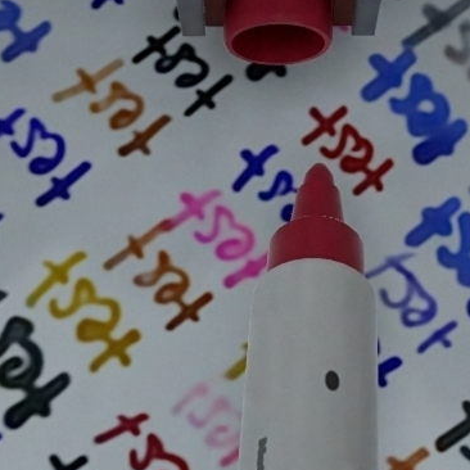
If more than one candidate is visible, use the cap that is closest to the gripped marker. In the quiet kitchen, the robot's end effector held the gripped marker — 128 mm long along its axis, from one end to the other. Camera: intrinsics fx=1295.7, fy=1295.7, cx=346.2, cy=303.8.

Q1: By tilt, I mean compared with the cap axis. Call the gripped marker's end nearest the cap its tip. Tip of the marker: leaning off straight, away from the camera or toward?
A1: Away
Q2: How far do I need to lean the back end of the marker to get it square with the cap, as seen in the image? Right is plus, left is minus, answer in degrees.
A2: 3°
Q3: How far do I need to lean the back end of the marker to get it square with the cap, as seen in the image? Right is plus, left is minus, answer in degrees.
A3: 3°
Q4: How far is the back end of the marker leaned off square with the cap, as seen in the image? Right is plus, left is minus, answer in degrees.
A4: -3°
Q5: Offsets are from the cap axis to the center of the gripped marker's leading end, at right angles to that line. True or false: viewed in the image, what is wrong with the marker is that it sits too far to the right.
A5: True
